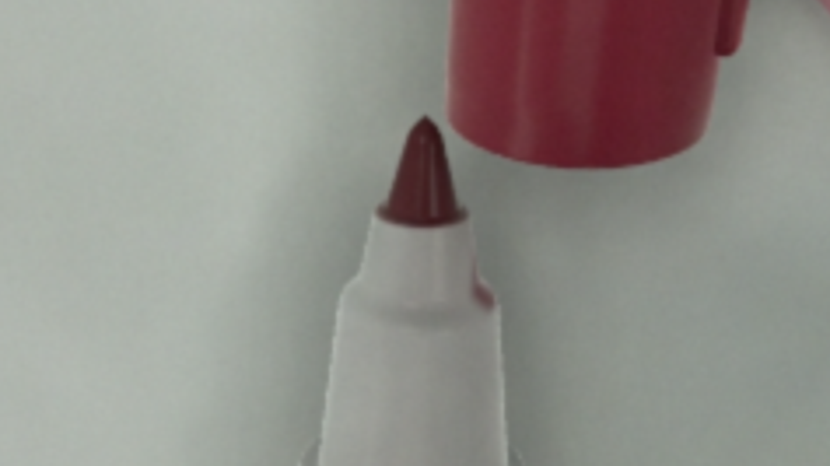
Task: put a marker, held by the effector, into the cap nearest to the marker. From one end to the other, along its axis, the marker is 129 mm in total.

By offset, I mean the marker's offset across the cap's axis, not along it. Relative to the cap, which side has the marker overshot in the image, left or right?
Left
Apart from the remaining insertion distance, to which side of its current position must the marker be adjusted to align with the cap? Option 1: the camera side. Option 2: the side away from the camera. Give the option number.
1
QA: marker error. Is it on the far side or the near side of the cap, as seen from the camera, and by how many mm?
Far side, 1.1 mm
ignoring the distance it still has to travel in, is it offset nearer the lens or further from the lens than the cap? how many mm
further from the lens, 1.1 mm
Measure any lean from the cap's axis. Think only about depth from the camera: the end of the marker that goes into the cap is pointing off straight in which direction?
Away from the camera
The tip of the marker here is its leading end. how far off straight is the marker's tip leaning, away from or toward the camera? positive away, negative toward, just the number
+6°
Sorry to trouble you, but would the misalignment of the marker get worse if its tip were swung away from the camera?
Yes
